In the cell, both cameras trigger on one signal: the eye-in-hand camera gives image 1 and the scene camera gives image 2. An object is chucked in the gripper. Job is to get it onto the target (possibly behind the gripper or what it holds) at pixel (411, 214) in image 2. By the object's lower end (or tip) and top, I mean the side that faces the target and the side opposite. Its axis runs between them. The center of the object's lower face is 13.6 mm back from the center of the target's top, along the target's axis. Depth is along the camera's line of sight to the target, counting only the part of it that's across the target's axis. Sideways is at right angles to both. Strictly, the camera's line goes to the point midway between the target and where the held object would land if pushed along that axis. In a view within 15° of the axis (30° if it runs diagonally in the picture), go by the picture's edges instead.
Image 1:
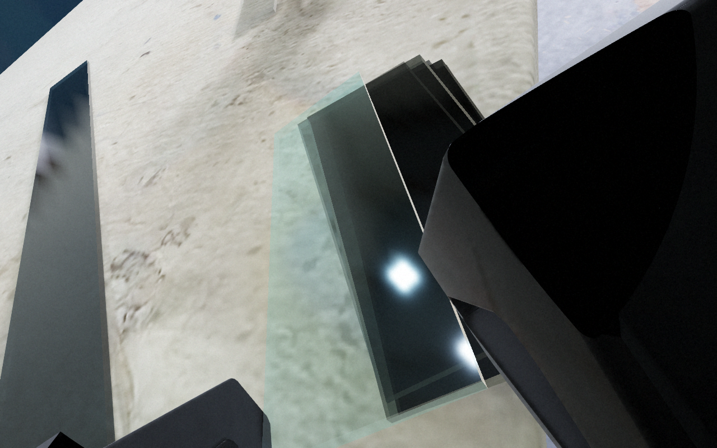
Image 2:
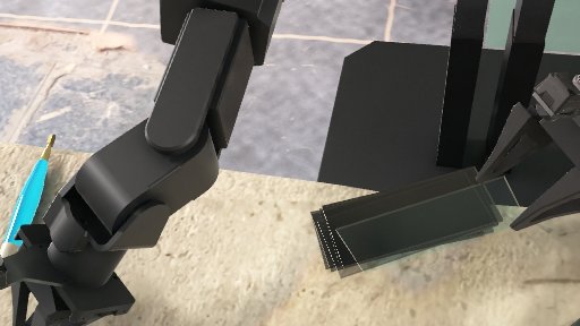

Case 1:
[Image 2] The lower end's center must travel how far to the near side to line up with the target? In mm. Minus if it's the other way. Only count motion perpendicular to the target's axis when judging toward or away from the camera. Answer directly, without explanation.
-19.9
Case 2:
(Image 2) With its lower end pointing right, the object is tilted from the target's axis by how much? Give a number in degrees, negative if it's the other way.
5
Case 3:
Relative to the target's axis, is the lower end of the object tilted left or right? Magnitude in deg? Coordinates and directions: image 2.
5° right
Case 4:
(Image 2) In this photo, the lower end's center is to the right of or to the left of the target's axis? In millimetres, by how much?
16.7 mm right
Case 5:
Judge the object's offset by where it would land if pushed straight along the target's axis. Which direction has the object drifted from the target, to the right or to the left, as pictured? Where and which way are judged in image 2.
It has drifted to the right.
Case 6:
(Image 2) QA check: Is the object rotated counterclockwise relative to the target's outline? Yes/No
No
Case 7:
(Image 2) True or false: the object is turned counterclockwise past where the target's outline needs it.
False
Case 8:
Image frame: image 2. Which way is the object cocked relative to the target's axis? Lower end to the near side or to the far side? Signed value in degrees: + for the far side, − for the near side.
5
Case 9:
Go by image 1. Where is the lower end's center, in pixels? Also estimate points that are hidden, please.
[335, 198]
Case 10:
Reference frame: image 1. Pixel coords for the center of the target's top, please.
[408, 179]
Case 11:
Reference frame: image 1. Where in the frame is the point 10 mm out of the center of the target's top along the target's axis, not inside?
[398, 161]
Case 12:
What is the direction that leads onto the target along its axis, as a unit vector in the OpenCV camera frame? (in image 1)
[0.42, 0.58, 0.70]
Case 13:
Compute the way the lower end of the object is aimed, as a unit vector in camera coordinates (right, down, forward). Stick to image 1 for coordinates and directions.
[0.48, 0.63, 0.61]
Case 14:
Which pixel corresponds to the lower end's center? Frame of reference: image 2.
[428, 226]
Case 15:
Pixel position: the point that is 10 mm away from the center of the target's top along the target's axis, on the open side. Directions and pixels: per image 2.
[411, 208]
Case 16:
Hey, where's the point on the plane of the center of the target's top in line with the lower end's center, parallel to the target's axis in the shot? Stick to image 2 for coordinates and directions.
[428, 234]
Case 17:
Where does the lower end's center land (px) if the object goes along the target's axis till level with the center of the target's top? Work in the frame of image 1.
[352, 221]
